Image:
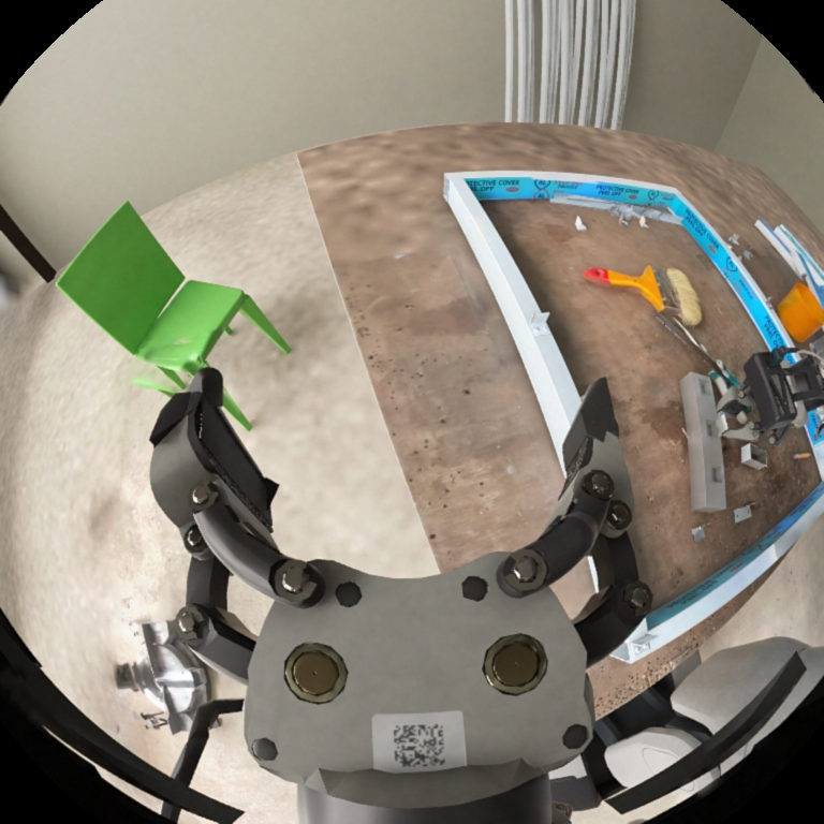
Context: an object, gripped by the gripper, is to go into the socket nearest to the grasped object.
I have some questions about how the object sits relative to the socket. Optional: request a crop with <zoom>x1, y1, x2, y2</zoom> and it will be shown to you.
<zoom>670, 390, 780, 500</zoom>
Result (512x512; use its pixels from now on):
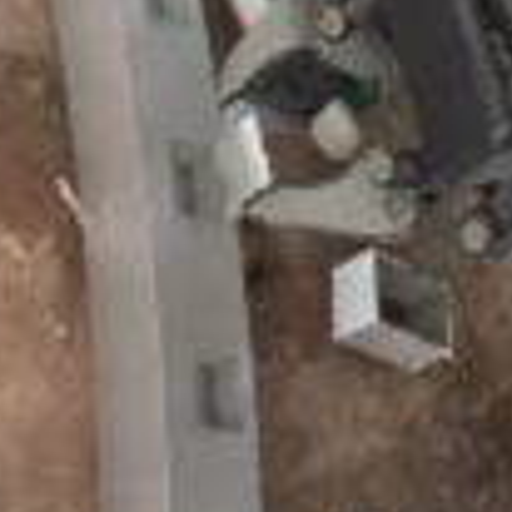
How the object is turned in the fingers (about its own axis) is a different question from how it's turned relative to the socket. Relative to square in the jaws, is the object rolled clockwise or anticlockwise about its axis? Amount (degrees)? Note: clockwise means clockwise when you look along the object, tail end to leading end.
Hard to tell from this view: somewhere between 16° clockwise and 11° anticlockwise. I'd look again from closer, or from another side.
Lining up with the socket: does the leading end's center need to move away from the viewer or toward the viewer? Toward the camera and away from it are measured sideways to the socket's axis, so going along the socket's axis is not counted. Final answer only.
away
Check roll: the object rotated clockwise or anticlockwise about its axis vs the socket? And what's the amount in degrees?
Hard to tell from this view: probably between 3° anticlockwise and 31° anticlockwise. A closer look or another angle would help.
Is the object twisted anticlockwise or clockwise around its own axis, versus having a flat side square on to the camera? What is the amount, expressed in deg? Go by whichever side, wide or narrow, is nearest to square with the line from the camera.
Can't tell exactly from this view: somewhere between 44° clockwise and 16° clockwise. I'd look again from closer, or from another side.
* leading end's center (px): [240, 178]
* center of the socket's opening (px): [196, 179]
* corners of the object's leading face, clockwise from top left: [208, 143], [253, 142], [271, 213], [226, 215]
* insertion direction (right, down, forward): [0.02, 0.40, 0.92]
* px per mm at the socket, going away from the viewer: 2.0
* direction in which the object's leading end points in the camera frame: [0.09, 0.40, 0.91]
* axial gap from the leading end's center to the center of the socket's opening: 28 mm
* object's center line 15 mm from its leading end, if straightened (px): [274, 157]
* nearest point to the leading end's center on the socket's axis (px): [255, 143]
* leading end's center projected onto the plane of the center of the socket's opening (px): [180, 213]
